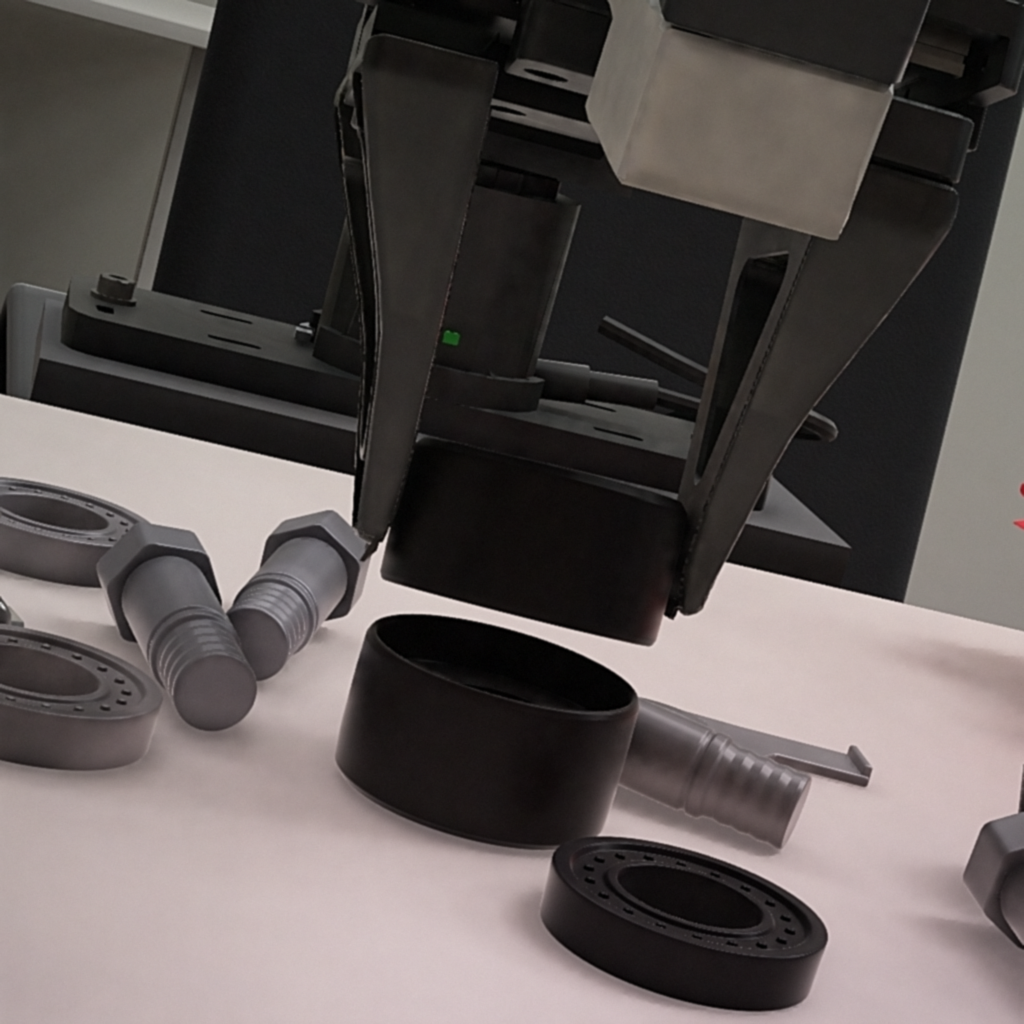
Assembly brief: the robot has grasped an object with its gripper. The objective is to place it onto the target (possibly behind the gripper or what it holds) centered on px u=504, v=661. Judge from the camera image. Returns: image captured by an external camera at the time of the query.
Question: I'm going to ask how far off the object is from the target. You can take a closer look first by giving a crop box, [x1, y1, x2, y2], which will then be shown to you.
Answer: [240, 280, 780, 820]
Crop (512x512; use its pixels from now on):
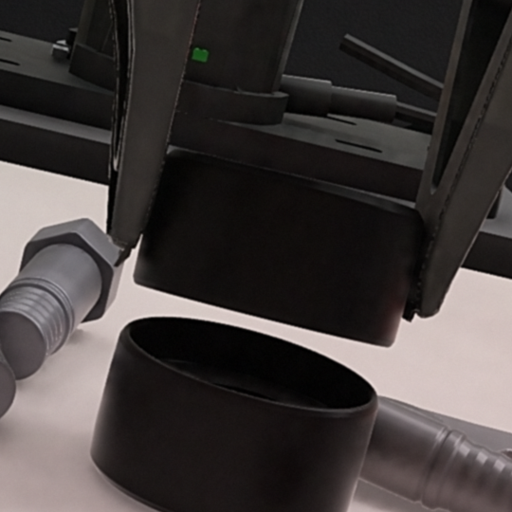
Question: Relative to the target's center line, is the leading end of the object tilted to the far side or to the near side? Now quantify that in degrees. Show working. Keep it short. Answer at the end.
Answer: If it were straight, the object would be seen about 77° from end-on
It's seen about 89° from end-on
Its top leans 89 - 77 = 12° to the far side, so its leading end points to the near side
So: Near side, 12°
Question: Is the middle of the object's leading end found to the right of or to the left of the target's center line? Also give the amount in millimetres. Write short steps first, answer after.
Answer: Leading end at x=261, y=315, target at x=251, y=361
Gap along the axis ≈ 8.0 mm
Pushed straight on, it lands at x=249, y=361
Its miss has a component of 1.7 px left
Scale that way ≈ 5.99 px/mm
Offset = 1.7 / 5.99 = 0.3 mm
So: Left, 0.3 mm
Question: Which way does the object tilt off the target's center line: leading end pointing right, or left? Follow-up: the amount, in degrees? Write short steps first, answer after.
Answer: Leading end at x=261, y=315
20 mm back along its center line: x=291, y=199
If it were straight, that would be at x=293, y=201
The difference has a component of 3.1 px left
At about 6.04 px/mm, that's 3.1 / 6.04 = 0.5 mm
Its top leans asin(0.5 / 20) = 1° that way, so its leading end points right
So: Right, 1°
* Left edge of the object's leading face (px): x=131, y=282
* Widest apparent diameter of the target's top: 263 px
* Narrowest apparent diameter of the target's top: 67 px
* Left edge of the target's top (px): x=121, y=324
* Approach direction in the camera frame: [-0.26, 0.95, 0.19]
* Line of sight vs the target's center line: 76°
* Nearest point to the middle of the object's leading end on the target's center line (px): x=263, y=316
